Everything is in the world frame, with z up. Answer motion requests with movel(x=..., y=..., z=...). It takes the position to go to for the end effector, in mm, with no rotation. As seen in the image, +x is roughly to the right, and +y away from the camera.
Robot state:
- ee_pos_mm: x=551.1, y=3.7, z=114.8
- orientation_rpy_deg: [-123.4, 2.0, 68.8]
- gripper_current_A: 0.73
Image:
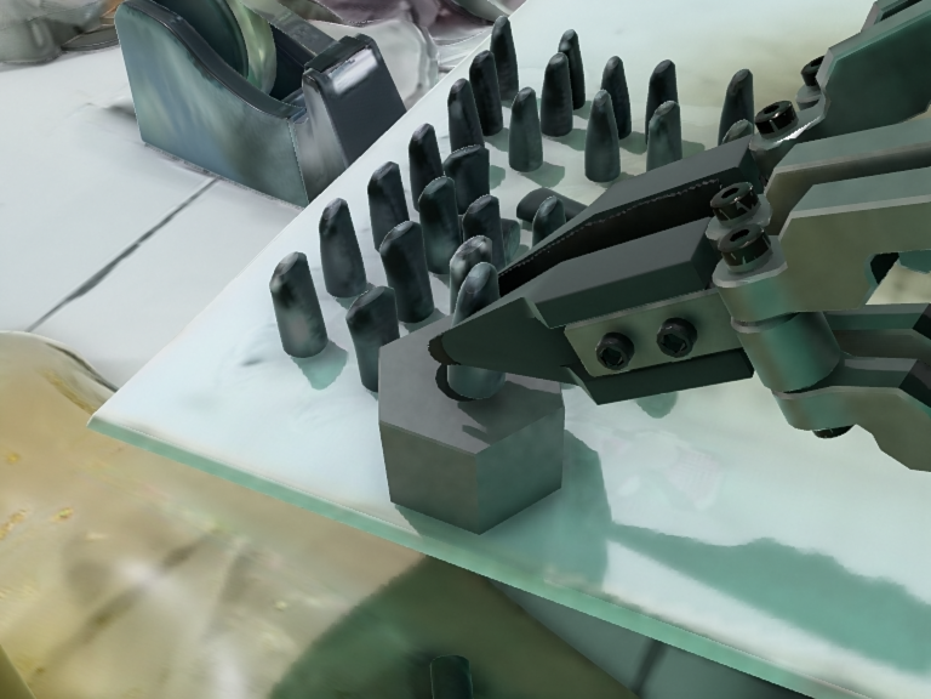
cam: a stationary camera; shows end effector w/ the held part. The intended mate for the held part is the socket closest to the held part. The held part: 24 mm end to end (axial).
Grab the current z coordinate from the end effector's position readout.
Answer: 114.8 mm
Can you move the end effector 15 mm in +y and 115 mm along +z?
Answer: movel(x=551.1, y=18.7, z=229.8)
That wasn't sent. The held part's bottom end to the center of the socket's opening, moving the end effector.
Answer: movel(x=549.1, y=7.5, z=112.1)
